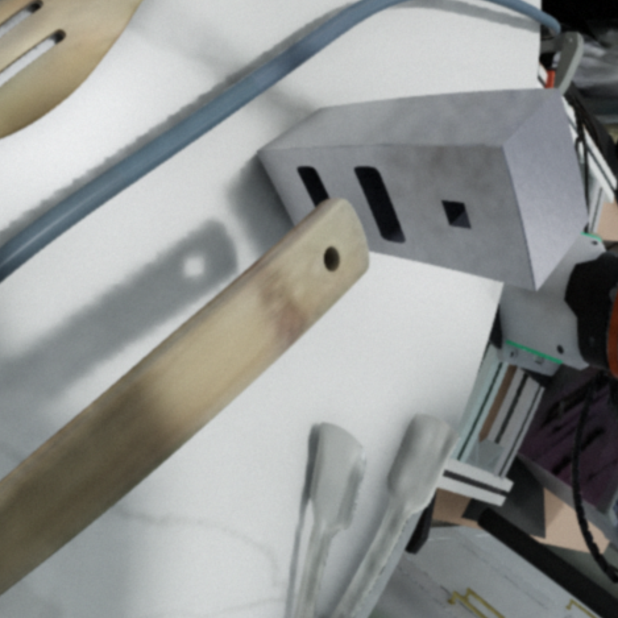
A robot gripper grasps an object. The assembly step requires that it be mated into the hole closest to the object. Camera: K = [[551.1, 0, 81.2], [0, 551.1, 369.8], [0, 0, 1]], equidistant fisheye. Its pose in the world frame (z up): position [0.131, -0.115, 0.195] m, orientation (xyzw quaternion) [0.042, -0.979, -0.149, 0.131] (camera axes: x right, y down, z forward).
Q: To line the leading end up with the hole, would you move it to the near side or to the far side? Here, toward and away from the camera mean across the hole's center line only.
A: far side
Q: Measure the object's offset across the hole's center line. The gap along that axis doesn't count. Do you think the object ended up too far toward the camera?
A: Yes
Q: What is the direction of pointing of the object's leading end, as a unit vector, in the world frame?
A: [-0.77, -0.61, -0.21]
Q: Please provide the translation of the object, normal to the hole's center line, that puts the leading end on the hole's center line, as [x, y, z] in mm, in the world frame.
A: [-0.6, 0.7, -1.3]
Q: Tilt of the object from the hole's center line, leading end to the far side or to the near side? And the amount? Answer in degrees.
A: far side, 12 degrees
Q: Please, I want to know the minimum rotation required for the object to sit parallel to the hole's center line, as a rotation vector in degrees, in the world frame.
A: [-8, 9, 4]
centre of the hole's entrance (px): [380, 205]
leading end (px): [353, 226]
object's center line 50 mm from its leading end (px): [255, 317]
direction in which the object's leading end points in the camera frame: [0.76, -0.61, 0.23]
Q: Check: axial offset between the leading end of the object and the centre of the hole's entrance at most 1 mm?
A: no
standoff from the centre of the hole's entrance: 14.8 mm
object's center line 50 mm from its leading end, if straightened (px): [238, 320]
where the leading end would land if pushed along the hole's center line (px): [382, 203]
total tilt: 13 degrees
